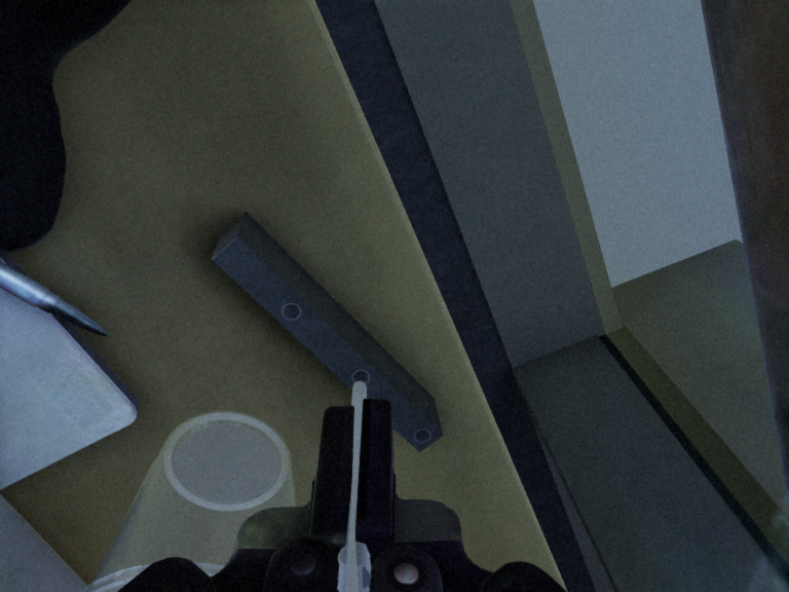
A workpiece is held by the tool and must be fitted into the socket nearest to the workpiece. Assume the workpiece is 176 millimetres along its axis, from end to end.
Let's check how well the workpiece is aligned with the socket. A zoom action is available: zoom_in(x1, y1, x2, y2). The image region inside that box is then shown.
zoom_in(280, 340, 390, 450)
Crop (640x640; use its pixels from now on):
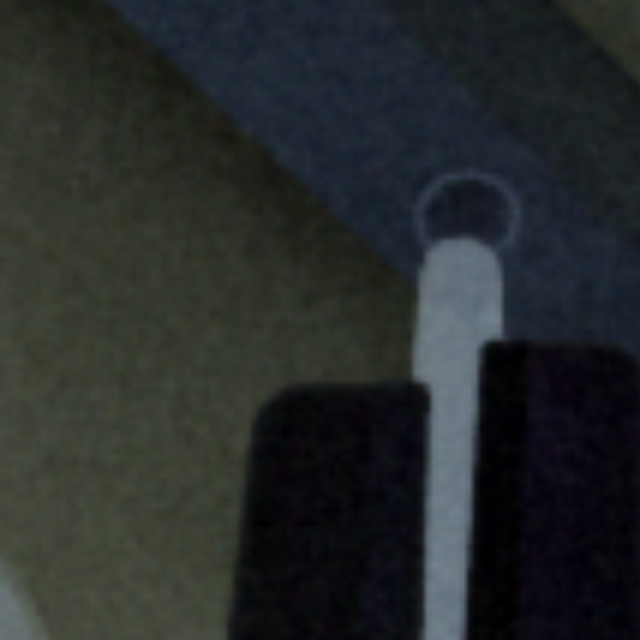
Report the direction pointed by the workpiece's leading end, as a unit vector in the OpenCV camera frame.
[-0.05, -0.04, 1.00]
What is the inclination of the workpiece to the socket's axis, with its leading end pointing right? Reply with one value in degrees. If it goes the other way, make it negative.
1.1
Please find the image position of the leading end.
[461, 276]
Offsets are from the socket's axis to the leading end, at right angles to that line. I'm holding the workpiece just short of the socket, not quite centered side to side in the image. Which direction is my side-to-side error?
Leftward.
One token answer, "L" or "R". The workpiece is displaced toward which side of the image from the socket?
L
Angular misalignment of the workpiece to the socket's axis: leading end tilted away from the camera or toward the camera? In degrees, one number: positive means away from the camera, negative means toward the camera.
23.0
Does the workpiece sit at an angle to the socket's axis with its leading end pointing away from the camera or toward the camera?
away
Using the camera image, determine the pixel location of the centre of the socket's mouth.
[467, 217]
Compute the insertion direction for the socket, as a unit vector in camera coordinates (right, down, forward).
[-0.09, -0.43, 0.90]
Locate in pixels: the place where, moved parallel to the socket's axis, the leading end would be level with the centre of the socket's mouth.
[459, 259]
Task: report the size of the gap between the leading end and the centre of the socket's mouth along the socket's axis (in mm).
2.3 mm
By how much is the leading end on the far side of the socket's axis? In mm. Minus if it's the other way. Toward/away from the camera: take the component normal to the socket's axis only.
3.7
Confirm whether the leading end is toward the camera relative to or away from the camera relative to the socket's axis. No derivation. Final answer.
away
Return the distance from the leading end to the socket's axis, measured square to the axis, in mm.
3.8 mm
